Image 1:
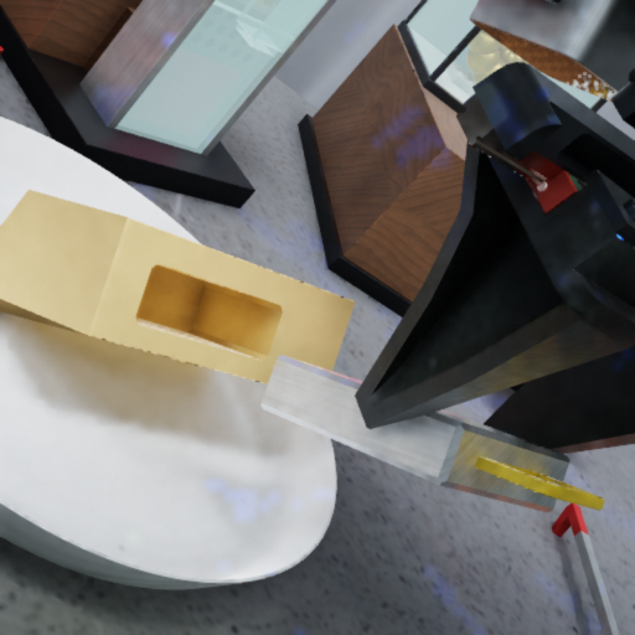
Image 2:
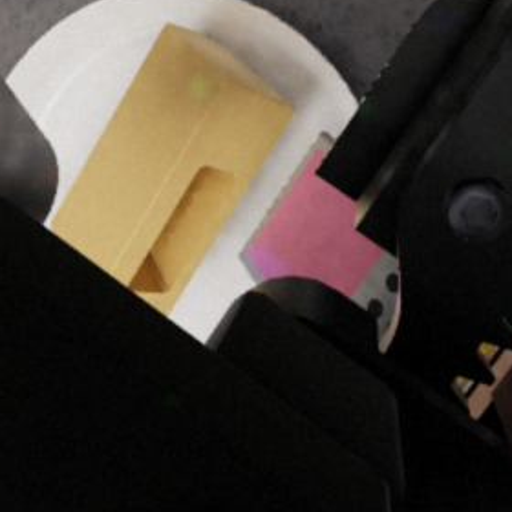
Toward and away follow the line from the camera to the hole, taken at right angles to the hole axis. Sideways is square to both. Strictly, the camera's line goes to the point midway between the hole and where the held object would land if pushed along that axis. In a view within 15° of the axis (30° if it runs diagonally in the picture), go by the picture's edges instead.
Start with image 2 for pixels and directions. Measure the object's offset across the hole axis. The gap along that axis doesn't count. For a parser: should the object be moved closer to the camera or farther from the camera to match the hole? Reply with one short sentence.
It should be moved farther from the camera.

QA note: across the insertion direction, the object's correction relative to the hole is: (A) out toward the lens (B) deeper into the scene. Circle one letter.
B

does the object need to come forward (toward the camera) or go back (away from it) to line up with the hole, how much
back, 4.1 mm

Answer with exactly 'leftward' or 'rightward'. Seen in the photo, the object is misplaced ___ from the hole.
rightward

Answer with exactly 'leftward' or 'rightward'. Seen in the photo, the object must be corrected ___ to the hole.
leftward
